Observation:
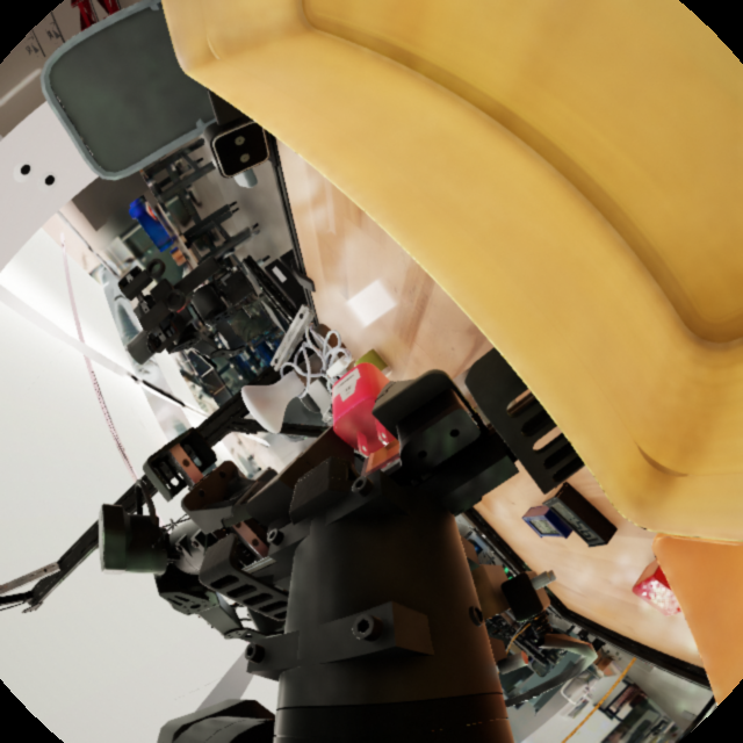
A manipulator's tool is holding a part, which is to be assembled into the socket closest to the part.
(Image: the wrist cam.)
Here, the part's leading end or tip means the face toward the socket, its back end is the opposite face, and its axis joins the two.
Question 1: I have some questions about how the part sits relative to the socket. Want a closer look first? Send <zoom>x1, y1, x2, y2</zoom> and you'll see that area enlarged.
<zoom>320, 340, 490, 510</zoom>
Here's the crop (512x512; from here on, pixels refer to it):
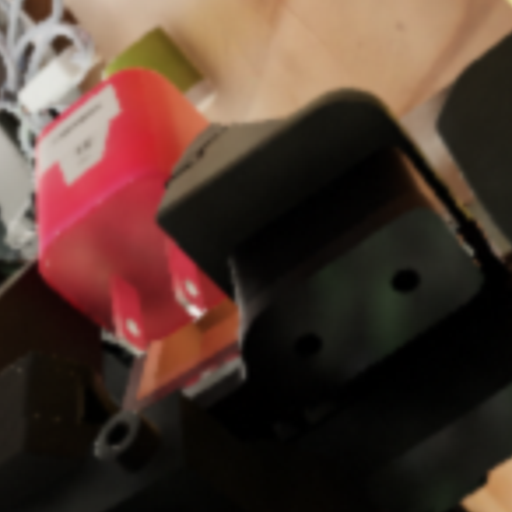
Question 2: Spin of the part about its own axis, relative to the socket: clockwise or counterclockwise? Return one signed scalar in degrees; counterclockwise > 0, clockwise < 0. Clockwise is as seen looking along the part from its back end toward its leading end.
-1
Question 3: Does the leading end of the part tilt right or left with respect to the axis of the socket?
Right
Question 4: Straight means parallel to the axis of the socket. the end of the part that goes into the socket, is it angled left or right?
right
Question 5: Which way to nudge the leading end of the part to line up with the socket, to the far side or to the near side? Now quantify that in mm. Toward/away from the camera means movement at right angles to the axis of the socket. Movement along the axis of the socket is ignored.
Can't tell exactly from this view: probably between 7.0 mm to the near side and 3.0 mm to the far side. I'd look again from closer, or from another side.
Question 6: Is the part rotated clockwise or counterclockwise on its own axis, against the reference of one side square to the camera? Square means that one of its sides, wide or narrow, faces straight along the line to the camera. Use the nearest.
Clockwise
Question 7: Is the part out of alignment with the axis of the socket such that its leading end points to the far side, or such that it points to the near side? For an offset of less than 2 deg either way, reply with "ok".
Far side
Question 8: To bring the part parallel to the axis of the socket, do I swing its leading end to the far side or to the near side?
Near side
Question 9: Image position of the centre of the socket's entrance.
x=231, y=292
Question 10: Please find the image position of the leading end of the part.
x=193, y=250
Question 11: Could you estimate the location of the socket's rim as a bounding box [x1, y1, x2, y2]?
[153, 213, 304, 381]
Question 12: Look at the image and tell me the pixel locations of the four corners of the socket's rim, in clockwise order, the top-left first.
x=172, y=296, x=298, y=213, x=304, y=286, x=153, y=381
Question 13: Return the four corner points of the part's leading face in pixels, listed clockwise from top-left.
x=137, y=227, x=225, y=161, x=260, y=276, x=157, y=347
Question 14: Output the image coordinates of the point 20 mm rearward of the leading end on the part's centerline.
x=128, y=192
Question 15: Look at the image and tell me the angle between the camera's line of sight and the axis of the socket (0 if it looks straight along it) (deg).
72
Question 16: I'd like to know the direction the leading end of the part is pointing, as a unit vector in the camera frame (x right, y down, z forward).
[0.64, 0.63, 0.45]
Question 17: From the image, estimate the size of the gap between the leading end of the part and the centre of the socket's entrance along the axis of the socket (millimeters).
10.6
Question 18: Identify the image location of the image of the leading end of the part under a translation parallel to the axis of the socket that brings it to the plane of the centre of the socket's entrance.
x=224, y=289
